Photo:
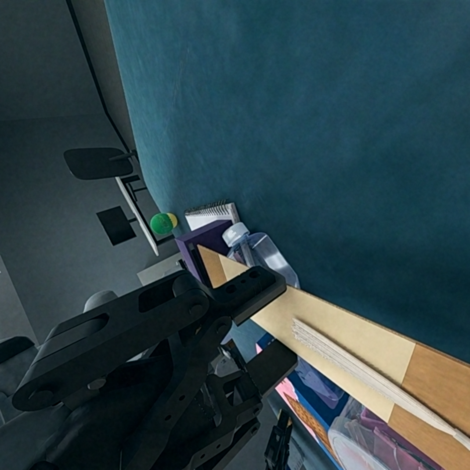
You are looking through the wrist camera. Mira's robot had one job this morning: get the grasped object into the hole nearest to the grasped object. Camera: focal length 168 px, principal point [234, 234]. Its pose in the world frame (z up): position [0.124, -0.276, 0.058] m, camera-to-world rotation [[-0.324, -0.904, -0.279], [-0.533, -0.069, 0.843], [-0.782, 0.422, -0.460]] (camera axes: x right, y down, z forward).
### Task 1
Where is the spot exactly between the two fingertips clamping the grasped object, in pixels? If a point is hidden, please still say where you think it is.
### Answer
[283, 316]

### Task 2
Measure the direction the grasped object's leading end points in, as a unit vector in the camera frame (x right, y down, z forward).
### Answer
[-0.64, -0.18, 0.75]

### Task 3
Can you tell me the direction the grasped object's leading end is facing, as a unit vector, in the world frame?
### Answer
[0.16, 0.98, 0.08]

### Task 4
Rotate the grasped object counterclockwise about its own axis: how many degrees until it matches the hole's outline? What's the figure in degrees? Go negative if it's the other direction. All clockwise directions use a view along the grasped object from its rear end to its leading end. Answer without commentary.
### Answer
-1

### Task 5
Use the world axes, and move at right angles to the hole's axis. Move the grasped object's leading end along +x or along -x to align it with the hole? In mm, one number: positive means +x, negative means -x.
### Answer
-9.2

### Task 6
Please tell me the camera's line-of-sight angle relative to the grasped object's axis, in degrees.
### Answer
38

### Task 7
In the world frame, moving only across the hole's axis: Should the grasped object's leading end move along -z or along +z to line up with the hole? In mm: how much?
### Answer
3.8 mm +z

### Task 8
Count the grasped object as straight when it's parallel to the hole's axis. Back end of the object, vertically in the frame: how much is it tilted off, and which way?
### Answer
7°, down

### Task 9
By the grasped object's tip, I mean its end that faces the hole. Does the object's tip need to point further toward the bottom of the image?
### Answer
Yes

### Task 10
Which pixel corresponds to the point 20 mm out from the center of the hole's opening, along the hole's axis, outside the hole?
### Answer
[210, 279]

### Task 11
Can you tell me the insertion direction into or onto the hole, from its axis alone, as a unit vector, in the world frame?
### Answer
[0.00, 1.00, 0.00]

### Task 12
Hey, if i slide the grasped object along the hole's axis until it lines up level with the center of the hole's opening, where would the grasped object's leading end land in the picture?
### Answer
[203, 267]

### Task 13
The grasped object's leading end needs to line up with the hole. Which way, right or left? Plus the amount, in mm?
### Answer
0.0 mm

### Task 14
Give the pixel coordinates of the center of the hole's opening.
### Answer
[203, 275]

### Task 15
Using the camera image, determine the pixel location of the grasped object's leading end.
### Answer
[206, 269]

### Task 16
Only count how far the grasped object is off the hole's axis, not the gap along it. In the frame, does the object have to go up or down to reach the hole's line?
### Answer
It has to go down in the frame.

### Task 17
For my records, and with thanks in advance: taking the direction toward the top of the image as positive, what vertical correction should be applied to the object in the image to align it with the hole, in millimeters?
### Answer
-10.0 mm

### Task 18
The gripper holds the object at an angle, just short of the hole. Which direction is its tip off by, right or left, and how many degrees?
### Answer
Left, 8 degrees

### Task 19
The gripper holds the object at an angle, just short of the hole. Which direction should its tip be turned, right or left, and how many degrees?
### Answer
Right, 8 degrees
